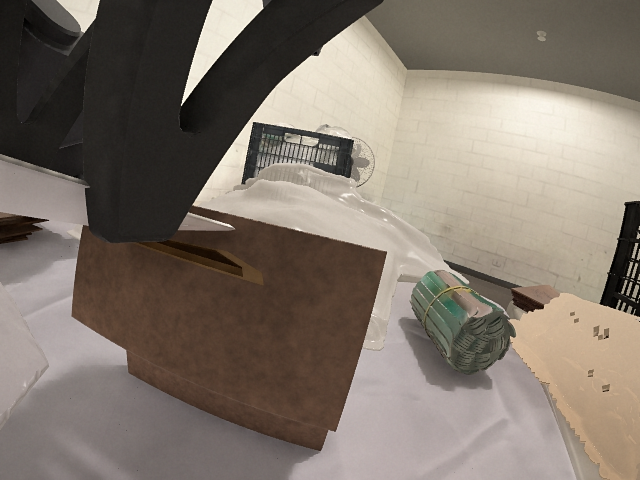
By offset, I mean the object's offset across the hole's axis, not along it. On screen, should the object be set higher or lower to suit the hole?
lower
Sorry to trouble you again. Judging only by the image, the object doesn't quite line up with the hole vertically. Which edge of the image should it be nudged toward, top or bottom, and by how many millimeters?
Bottom, 4.8 mm
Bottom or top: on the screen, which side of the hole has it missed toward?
top
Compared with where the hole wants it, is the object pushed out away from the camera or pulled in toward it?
Pulled in
